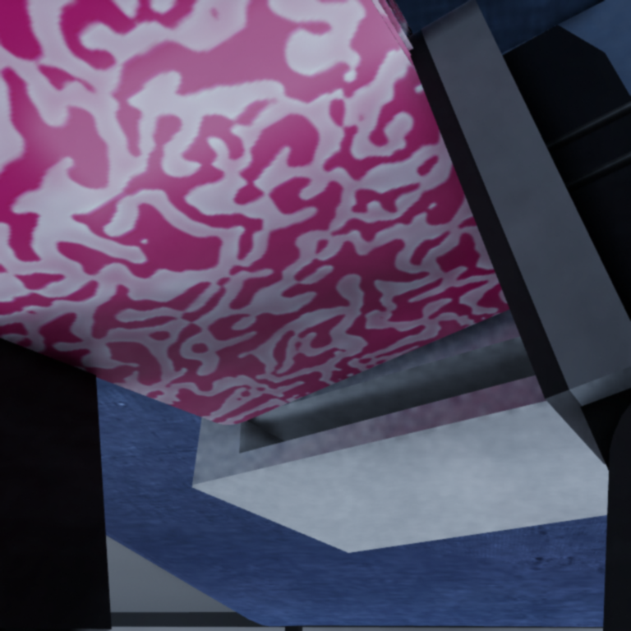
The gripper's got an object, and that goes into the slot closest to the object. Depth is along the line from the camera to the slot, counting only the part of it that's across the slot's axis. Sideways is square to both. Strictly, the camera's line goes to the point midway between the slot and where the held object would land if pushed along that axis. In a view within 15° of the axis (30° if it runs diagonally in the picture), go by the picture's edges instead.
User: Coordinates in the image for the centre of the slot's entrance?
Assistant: [378, 397]
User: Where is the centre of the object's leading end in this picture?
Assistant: [376, 353]
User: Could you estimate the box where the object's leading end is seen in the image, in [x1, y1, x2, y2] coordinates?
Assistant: [231, 268, 552, 427]
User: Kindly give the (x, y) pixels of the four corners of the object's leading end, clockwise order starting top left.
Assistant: [231, 401], [540, 268], [552, 296], [234, 427]
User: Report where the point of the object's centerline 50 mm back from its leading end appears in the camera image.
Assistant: [175, 206]
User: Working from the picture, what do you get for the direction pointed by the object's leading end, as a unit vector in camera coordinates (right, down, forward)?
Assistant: [0.48, 0.35, 0.80]
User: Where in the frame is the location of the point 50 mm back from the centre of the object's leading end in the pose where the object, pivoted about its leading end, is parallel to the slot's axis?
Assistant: [135, 170]
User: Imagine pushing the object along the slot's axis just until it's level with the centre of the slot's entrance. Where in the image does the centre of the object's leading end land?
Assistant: [391, 365]
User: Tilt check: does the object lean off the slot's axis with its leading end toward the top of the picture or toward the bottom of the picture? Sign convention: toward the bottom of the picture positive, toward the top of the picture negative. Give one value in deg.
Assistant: -0.9
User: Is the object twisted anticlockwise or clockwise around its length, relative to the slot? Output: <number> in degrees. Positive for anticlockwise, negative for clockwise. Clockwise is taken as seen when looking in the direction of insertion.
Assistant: 10.2
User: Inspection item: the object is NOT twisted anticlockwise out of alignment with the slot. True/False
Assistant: False
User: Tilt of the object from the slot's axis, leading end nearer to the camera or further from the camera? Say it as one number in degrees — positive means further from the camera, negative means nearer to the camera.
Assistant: 12.1
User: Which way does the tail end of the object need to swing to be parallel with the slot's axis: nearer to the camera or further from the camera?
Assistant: Further
